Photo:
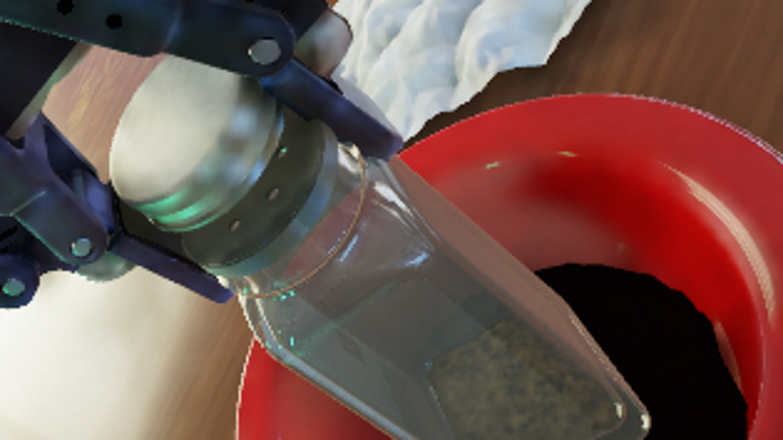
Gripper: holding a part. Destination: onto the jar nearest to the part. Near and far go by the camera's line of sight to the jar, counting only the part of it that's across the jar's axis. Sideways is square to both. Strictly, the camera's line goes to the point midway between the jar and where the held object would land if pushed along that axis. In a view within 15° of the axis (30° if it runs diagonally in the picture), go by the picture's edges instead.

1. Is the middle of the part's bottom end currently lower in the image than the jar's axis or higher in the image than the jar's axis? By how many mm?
higher, 2 mm

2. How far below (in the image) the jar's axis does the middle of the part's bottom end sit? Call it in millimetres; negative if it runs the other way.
-2

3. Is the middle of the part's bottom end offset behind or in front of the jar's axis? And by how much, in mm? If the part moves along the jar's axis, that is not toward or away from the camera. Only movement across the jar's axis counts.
behind, 15 mm

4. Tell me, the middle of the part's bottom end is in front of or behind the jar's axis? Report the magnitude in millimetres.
behind, 15 mm

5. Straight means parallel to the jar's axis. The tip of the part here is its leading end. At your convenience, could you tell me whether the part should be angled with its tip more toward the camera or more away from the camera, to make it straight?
Toward

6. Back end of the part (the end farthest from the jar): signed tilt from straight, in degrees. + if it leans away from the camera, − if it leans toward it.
-5°

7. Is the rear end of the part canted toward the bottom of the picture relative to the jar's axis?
yes
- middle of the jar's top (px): (243, 182)
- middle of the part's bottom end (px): (207, 144)
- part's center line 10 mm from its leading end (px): (175, 124)
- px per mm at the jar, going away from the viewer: 2.4
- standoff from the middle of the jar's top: 5 mm
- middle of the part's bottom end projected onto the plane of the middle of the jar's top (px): (223, 155)
